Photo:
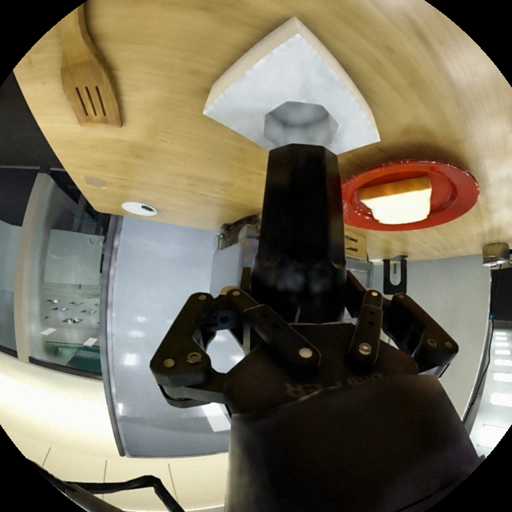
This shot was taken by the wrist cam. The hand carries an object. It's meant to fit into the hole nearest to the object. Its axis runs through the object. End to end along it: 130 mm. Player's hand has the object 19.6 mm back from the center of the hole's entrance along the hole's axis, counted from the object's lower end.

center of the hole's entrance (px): x=299, y=129
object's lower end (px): x=302, y=156
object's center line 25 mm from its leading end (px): x=302, y=187
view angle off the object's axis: 69.3°
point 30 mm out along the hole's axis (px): x=300, y=159
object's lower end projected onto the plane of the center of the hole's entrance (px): x=301, y=137
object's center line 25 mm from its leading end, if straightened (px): x=302, y=184

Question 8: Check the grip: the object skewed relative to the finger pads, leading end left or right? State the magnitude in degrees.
0.0°

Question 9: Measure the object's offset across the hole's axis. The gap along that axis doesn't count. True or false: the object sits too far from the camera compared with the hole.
True

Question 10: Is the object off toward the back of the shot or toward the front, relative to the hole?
Toward the back

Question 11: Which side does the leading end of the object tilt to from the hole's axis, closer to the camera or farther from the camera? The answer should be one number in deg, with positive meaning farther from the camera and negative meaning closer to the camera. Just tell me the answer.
-16.0

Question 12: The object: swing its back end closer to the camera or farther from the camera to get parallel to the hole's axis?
closer
